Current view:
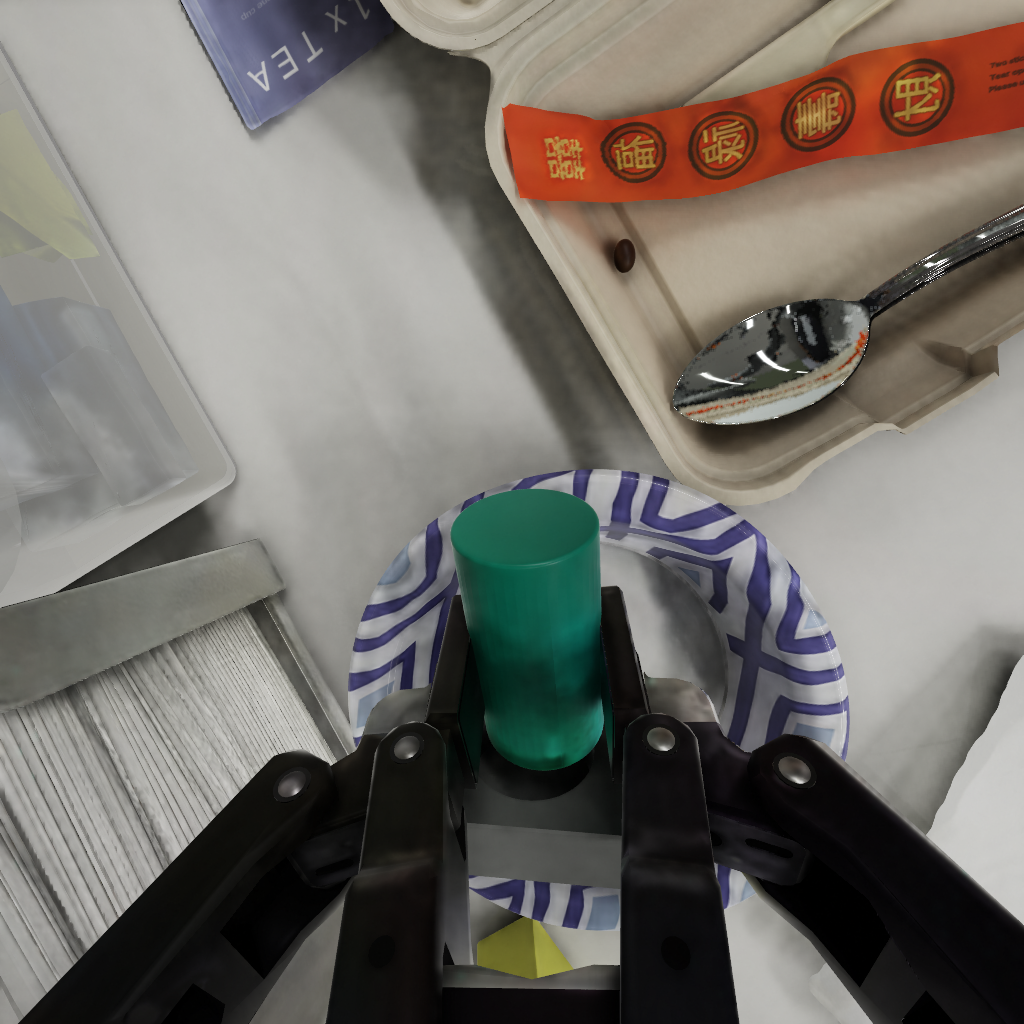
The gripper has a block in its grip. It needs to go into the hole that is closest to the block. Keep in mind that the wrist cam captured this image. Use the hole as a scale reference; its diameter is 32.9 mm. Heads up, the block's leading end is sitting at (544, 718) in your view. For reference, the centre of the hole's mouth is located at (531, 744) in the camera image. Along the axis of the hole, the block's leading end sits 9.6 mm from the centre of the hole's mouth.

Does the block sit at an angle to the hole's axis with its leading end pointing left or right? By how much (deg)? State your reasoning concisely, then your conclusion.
Leading end at (544, 718)
50 mm back along its center line: (529, 558)
If it were straight, that would be at (546, 545)
The difference has a component of 16.8 px left
At about 4.68 px/mm, that's 16.8 / 4.68 = 3.6 mm
Its back end leans asin(3.6 / 50) = 4° that way, so its leading end points right
Final answer: 4 degrees right
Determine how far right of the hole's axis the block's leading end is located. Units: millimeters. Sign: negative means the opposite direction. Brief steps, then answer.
Leading end at (544, 718), hole at (531, 744)
Gap along the axis ≈ 9.6 mm
Pushed straight in, it lands at (544, 745)
Its miss has a component of 12.4 px right
Scale that way ≈ 3.79 px/mm
Offset = 12.4 / 3.79 = 3.3 mm
Final answer: 3.3
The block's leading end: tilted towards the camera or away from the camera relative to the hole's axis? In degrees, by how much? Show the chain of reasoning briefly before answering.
Leading end at (544, 718)
50 mm back along its center line: (529, 558)
If it were straight, that would be at (546, 545)
The difference has a component of 11.9 px towards the camera
At about 2.23 px/mm, that's 11.9 / 2.23 = 5.3 mm
Its back end leans asin(5.3 / 50) = 6° that way, so its leading end points away from the camera
Final answer: 6 degrees away
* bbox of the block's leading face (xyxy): [486, 673, 603, 771]
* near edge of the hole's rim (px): (530, 801)
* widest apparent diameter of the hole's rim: 125 px
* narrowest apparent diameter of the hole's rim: 101 px
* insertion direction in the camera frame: [0.02, 0.91, 0.41]
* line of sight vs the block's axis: 39 degrees
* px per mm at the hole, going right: 3.8
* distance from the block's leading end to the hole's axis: 3.3 mm
